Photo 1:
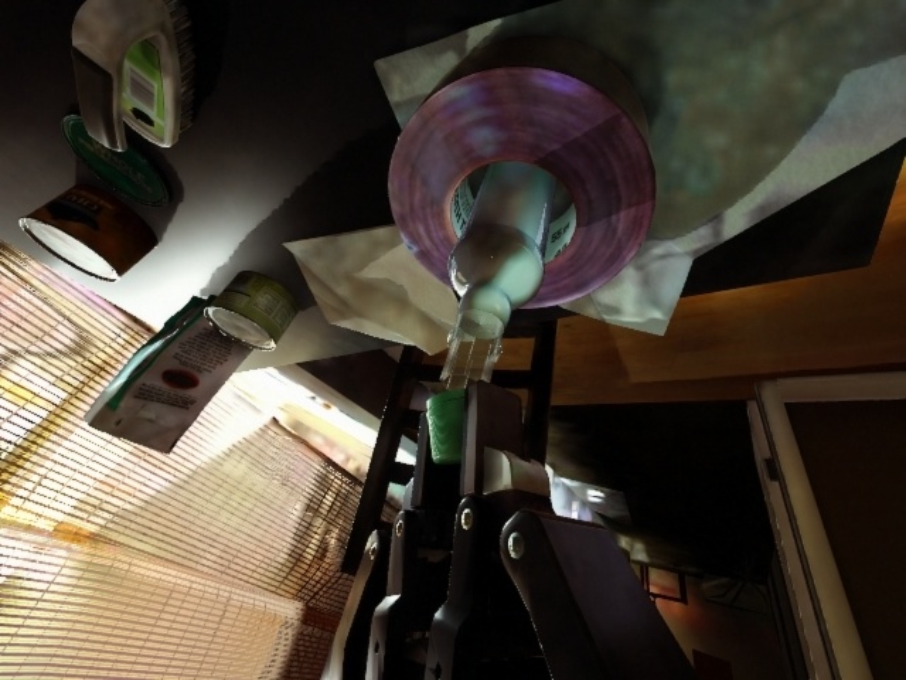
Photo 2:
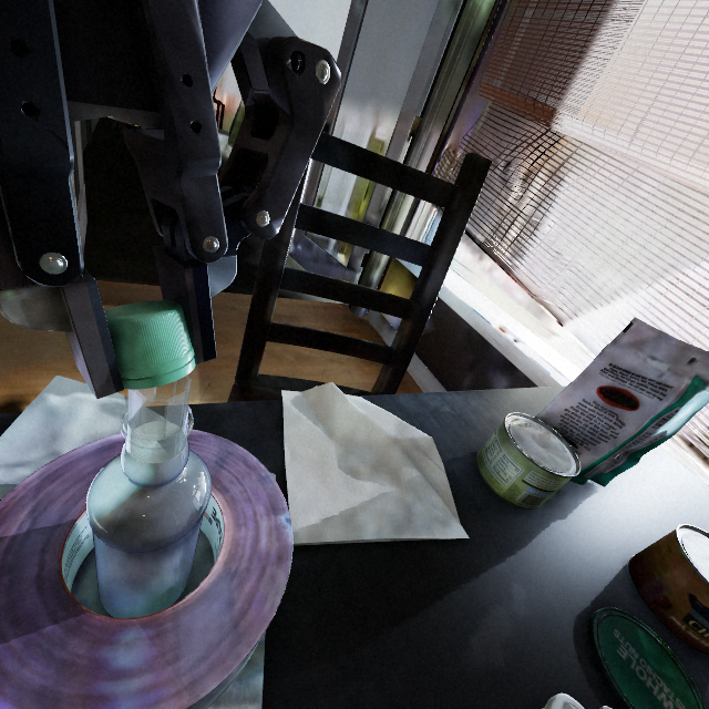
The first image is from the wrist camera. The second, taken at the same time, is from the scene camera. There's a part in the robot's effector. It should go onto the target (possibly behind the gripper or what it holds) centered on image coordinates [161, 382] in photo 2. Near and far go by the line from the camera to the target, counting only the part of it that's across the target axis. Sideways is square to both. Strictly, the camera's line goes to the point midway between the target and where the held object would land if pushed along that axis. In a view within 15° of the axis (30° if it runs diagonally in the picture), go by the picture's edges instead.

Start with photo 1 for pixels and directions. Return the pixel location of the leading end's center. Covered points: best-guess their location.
(458, 398)
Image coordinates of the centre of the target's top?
(463, 386)
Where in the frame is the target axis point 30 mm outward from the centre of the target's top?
(443, 457)
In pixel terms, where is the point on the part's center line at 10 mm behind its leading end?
(462, 423)
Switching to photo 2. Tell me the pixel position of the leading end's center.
(157, 372)
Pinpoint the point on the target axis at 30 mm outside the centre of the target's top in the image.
(166, 313)
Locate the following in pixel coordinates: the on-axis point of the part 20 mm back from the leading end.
(140, 317)
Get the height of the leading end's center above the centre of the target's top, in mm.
7.8 mm
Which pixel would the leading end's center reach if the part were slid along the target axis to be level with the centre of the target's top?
(156, 389)
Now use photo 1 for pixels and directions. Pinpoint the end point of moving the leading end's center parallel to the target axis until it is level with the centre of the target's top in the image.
(462, 381)
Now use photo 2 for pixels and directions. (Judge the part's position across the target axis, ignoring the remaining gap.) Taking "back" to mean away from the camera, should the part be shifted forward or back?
back
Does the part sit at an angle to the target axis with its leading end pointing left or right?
Right
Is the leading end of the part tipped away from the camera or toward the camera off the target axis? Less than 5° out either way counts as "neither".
Toward
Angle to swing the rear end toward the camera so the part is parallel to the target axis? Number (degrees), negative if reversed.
19
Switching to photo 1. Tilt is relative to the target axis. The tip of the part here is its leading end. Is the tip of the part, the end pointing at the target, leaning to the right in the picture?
No
